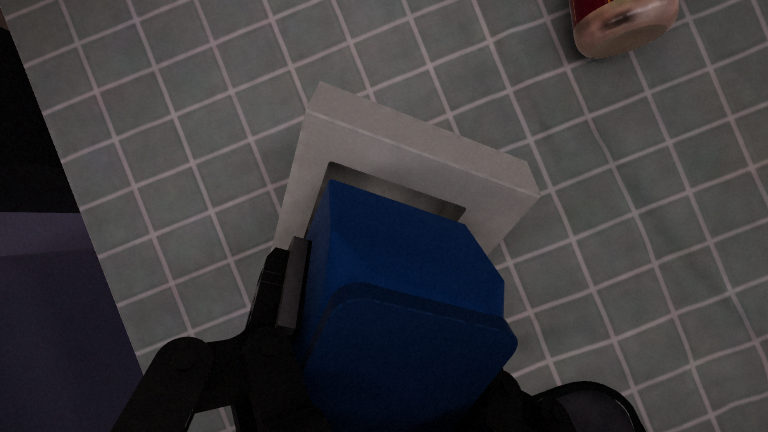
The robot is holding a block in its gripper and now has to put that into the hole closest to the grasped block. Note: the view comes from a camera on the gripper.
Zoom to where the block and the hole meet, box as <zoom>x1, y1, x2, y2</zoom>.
<zoom>180, 22, 590, 432</zoom>
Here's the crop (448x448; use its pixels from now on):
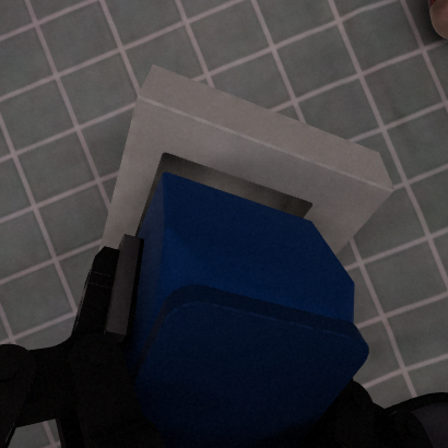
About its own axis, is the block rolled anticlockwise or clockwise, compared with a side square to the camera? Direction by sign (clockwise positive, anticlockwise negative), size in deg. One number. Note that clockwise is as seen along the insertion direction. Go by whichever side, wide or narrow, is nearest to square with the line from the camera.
33
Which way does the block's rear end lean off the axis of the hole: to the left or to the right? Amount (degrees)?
11 degrees right
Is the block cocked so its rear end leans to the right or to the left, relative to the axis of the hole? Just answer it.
Right
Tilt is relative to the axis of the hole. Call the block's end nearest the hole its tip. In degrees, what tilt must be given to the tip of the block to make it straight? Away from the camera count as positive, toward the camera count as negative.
-14°
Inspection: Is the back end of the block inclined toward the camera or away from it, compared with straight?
The back end is inclined 14° toward the camera.
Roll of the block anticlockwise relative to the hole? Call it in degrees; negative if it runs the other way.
-4
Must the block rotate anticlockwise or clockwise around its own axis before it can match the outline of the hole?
Anticlockwise
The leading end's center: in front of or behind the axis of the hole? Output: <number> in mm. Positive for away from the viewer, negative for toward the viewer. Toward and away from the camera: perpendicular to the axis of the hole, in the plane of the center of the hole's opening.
-4.6
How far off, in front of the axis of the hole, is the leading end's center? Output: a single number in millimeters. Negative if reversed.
4.6
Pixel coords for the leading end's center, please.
[210, 263]
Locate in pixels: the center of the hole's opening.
[213, 231]
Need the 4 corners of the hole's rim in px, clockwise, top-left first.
[163, 151], [314, 203], [250, 289], [128, 254]
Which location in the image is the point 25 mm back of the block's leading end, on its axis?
[219, 306]
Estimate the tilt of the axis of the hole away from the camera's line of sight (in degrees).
45
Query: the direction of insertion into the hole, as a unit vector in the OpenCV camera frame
[0.06, -0.67, 0.74]
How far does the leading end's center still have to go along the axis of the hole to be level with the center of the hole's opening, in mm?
22.5 mm
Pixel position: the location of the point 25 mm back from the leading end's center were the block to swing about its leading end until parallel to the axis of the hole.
[204, 318]
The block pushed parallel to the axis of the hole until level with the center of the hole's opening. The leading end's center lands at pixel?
[214, 223]
